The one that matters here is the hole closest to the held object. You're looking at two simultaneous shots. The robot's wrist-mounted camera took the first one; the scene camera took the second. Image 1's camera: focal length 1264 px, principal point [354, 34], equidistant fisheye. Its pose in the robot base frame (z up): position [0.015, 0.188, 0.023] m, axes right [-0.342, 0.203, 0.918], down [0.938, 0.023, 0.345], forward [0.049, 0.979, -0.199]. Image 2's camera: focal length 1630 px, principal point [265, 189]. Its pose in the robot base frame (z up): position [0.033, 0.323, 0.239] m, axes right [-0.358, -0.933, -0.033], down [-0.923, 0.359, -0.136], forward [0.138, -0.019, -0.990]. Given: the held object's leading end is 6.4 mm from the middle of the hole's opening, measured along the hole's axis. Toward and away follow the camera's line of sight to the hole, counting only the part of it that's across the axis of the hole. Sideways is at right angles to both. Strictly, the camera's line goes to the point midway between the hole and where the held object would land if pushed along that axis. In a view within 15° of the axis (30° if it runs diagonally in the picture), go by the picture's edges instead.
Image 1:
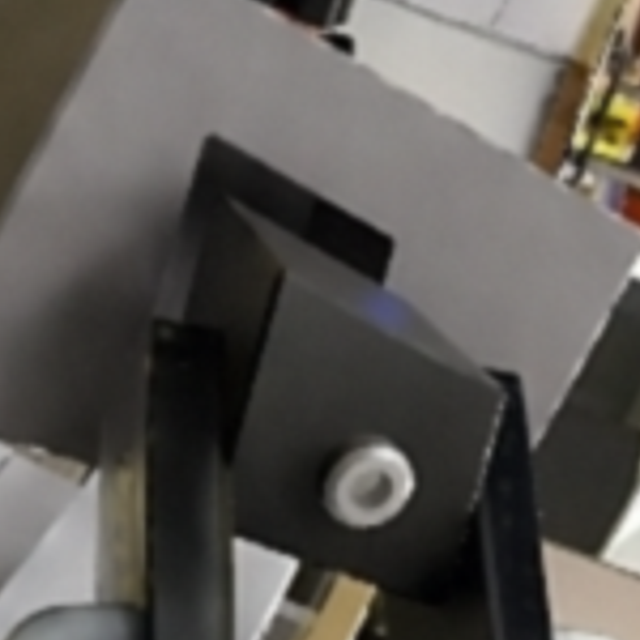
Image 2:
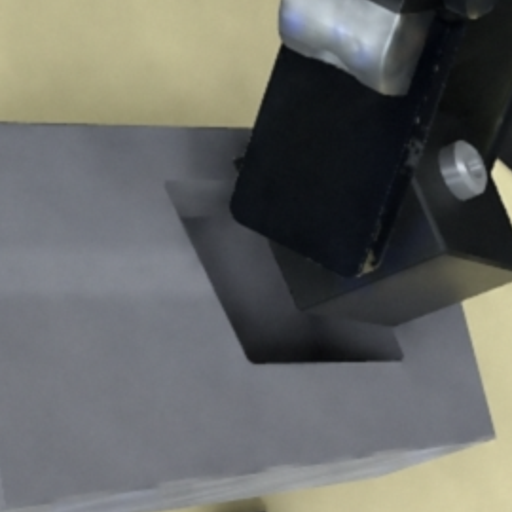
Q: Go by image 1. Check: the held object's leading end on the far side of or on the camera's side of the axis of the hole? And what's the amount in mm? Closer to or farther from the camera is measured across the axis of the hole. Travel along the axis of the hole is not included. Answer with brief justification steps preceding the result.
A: Image 1: leading end at [293, 353], hole at [275, 312]
Image 2: leading end at [313, 246], hole at [287, 273]
Let g be the gap along the axis, d the offset away from image 1's camera, and s the offset downward in image 1
s ≈ 2.1 mm
In image 1 it looks 4.1 mm out along the axis: 0.66 g + 0.75 d - 0.01 s = 4.1
In image 2 it looks 5.1 mm out along the axis: 0.67 g - 0.63 d + 0.4 s = 5.1
Solving: g = 6.3 mm, d = -0.1 mm
So: Camera's side, 0.1 mm
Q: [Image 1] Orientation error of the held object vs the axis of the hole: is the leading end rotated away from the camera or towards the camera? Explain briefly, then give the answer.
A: If it were straight, the held object would be seen about 43° from end-on
It's seen about 27° from end-on
Its back end leans 43 - 27 = 16° towards the camera, so its leading end points away from the camera
So: Away
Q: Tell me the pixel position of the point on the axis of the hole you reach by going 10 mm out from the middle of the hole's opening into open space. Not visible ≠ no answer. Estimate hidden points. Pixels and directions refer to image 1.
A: [324, 352]
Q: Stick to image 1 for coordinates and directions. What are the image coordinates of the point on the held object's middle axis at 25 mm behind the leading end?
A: [370, 457]
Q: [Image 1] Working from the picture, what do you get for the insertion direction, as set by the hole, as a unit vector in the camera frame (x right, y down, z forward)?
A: [-0.56, -0.25, 0.79]
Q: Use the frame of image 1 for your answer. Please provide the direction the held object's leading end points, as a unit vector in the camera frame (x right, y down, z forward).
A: [-0.32, -0.14, 0.94]
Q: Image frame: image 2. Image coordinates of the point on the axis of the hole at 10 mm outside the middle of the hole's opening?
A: [329, 252]
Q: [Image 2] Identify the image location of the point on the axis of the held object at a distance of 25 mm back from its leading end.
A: [458, 185]
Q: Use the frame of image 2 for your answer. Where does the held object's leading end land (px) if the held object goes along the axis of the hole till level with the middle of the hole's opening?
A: [287, 260]
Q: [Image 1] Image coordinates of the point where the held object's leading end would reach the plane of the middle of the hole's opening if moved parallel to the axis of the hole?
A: [262, 327]
